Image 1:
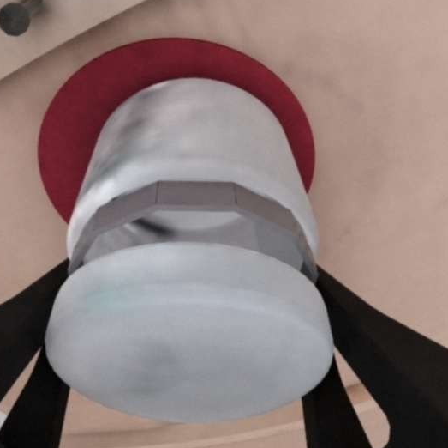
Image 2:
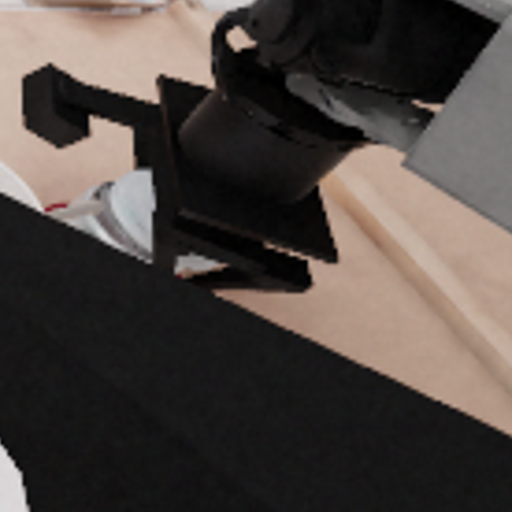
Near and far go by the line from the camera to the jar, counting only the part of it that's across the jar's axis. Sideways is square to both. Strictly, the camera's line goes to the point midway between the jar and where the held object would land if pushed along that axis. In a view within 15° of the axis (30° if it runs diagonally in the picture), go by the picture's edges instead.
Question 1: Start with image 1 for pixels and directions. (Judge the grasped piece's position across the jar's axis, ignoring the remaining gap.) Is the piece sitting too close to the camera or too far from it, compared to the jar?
Too far
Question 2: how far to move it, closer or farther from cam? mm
closer, 8.1 mm
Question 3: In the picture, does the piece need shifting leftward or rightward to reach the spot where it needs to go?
It needs shifting rightward.
